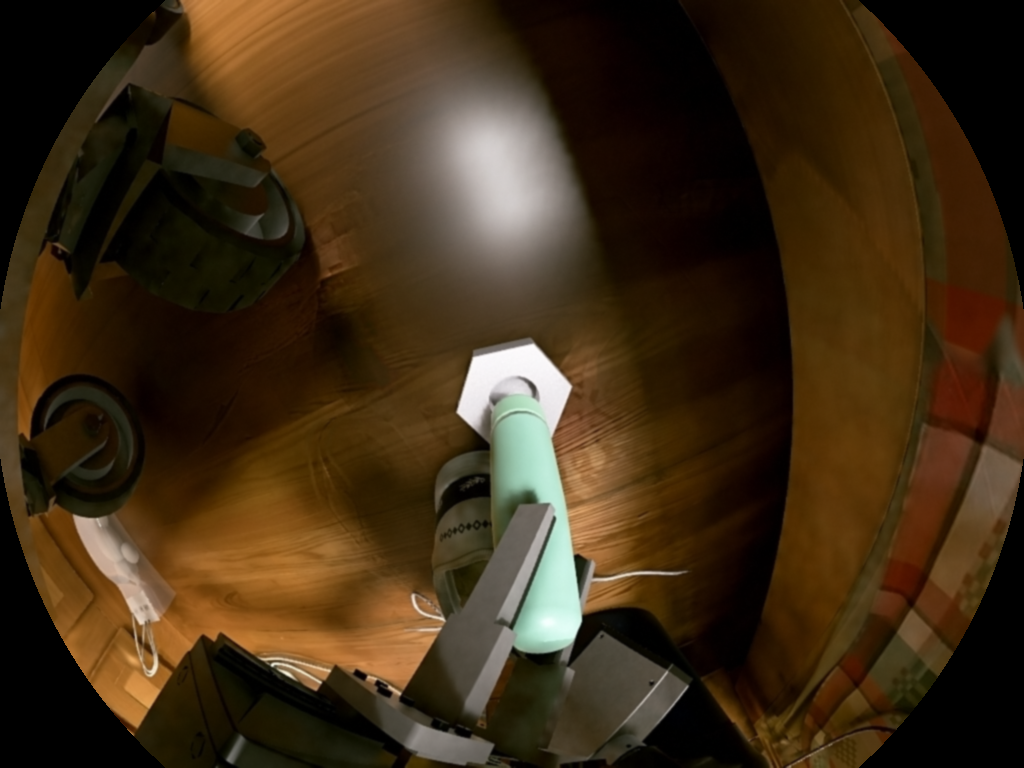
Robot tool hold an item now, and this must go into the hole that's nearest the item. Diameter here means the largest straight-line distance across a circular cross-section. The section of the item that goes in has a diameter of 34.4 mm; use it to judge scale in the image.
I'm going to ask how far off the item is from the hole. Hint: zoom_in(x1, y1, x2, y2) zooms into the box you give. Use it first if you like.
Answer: zoom_in(430, 330, 610, 510)
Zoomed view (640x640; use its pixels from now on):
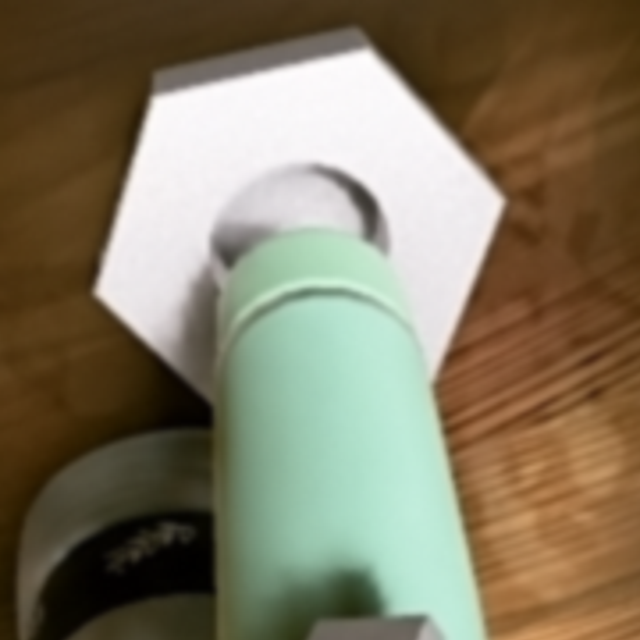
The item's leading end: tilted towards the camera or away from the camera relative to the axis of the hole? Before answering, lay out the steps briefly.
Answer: If it were straight, the item would be seen about 25° from end-on
It's seen about 28° from end-on
Its back end leans 28 - 25 = 3° away from the camera, so its leading end points towards the camera
Answer: Towards
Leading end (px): (311, 308)
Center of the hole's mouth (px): (300, 249)
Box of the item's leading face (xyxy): [220, 224, 403, 386]
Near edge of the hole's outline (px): (281, 164)
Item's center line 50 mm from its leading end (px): (330, 462)
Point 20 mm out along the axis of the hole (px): (308, 287)
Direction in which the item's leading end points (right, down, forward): [-0.04, -0.38, 0.92]
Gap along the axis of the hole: 30.3 mm
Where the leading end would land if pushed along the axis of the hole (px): (298, 247)
